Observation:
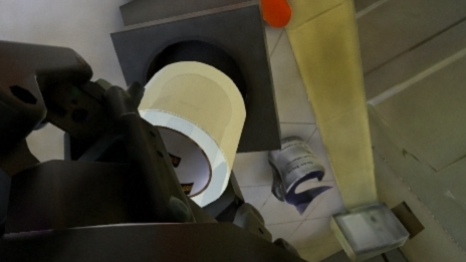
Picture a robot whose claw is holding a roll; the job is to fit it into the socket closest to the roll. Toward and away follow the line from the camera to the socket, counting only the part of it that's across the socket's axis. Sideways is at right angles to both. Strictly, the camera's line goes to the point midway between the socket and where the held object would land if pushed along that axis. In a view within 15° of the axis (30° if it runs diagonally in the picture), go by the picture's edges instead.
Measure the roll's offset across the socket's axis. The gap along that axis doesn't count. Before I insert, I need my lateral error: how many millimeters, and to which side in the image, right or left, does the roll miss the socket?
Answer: 5 mm, right
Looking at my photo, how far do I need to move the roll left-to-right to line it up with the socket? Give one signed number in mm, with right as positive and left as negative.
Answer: -5 mm
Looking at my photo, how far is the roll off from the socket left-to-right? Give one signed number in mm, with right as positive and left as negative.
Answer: +5 mm
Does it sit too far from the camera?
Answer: Yes.
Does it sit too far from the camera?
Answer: Yes.
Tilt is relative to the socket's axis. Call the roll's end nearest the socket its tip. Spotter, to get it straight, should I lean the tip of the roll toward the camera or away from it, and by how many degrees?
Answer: Away from the camera, 8°
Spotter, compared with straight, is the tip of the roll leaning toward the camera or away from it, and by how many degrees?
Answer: Toward the camera, 8°
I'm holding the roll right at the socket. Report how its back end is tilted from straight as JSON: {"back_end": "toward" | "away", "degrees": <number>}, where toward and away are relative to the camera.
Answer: {"back_end": "away", "degrees": 8}
